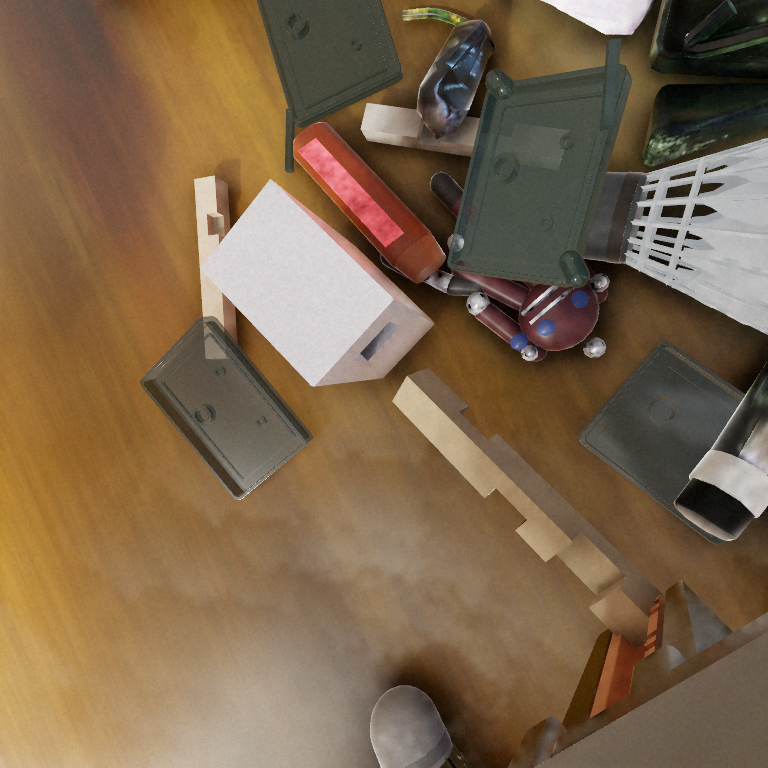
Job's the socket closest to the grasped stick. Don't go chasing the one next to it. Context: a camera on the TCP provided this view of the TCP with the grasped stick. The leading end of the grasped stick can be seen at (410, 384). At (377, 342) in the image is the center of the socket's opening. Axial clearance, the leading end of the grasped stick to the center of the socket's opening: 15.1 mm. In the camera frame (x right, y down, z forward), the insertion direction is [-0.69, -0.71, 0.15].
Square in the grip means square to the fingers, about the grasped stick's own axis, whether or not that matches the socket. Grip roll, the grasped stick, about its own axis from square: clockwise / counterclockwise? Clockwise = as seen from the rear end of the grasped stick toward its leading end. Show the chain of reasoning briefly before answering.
Across its leading end, its midline runs from (402, 396) to (417, 371)
Square in the fingers, that would run from (399, 397) to (421, 370)
So it's rolled about 18° counterclockwise
So: counterclockwise
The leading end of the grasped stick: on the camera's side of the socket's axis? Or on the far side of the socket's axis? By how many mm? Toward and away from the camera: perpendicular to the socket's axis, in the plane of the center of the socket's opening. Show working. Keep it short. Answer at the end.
Leading end at (410, 384), socket at (377, 342)
Gap along the axis ≈ 15.1 mm
Pushed straight in, it lands at (369, 343)
Its miss has a component of 5.1 px towards the camera
Scale that way ≈ 0.84 px/mm
Offset = 5.1 / 0.84 = 6.1 mm
So: camera's side, 6.1 mm
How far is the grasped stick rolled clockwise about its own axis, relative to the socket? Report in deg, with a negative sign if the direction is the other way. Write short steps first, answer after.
Across its leading end, its midline runs from (402, 396) to (417, 371)
Matched to the socket, that would run from (398, 397) to (422, 371)
So it's rolled about 29° counterclockwise
So: -29
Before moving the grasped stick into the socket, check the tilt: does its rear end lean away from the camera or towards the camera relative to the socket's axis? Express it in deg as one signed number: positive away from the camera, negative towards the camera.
-13
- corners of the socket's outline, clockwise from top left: (389, 321), (400, 325), (367, 361), (353, 360)
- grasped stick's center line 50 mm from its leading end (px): (564, 539)
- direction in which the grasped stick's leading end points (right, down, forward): [-0.65, -0.67, 0.36]
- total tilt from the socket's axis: 13°
